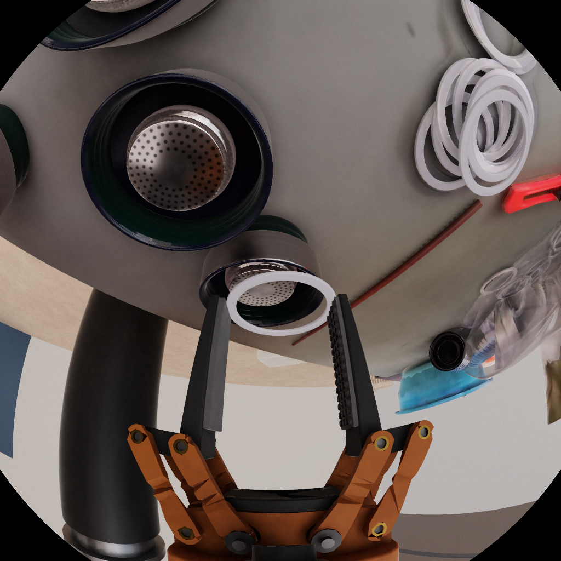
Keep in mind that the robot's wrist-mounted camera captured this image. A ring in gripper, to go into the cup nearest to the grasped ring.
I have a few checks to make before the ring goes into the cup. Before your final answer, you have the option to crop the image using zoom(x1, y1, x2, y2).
zoom(140, 110, 450, 420)
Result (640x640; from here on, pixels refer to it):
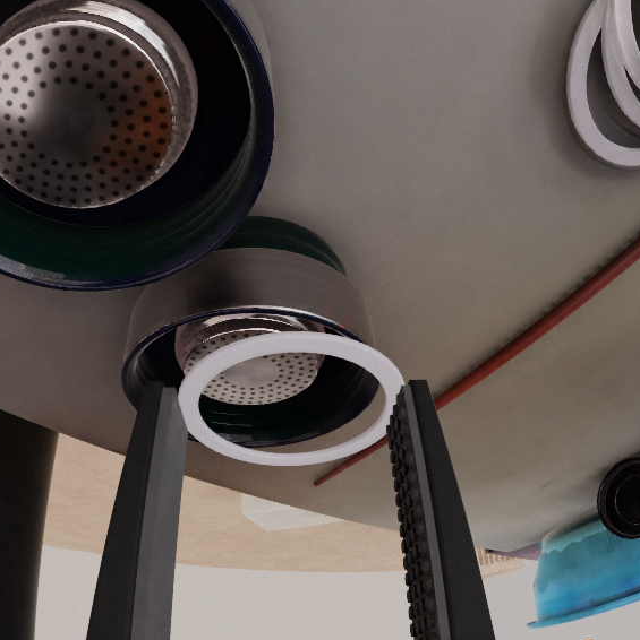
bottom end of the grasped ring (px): [292, 408]
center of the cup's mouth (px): [251, 394]
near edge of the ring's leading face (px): [293, 329]
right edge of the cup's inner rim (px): [373, 388]
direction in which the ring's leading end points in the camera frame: [-0.03, -0.76, 0.65]
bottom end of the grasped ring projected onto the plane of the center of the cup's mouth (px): [291, 394]
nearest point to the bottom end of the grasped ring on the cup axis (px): [251, 408]

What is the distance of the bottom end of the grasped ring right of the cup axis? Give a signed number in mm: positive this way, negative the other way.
10.5

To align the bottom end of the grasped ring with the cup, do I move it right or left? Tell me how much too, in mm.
left, 10.5 mm

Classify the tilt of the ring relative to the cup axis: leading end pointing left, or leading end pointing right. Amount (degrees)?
right, 1 degree

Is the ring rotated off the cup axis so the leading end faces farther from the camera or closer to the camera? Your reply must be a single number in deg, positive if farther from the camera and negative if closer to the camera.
5

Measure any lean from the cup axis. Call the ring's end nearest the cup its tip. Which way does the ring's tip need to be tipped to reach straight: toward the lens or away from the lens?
Toward the lens, by 5°.
